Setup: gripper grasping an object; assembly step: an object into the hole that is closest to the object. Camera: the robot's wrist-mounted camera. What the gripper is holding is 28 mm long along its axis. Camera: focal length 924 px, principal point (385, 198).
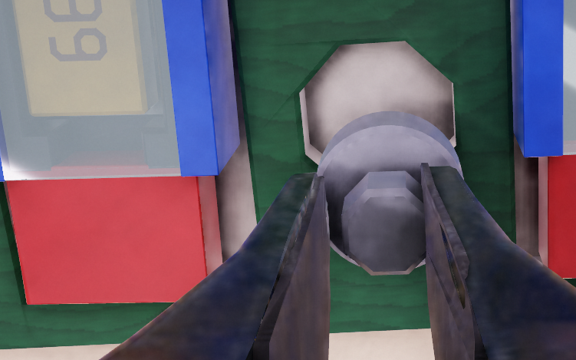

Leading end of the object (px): (389, 180)
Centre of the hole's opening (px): (377, 120)
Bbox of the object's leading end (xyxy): [317, 109, 461, 247]
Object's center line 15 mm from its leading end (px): (389, 207)
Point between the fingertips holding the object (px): (383, 157)
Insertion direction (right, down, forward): [0.03, -0.31, 0.95]
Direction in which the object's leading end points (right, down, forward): [0.01, -0.31, 0.95]
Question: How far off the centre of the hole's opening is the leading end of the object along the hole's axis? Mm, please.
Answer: Can't tell exactly when looking along the axis: roughly 6 to 24 mm. A look from the side would settle it.
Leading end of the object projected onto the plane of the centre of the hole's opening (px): (391, 162)
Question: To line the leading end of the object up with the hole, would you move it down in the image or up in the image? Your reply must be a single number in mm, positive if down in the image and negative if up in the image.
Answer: -8.2
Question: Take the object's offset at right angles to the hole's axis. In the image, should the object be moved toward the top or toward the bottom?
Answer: Top
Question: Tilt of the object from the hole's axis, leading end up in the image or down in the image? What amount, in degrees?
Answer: 0°
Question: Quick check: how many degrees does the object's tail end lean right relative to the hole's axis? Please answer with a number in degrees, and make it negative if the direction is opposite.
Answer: +1
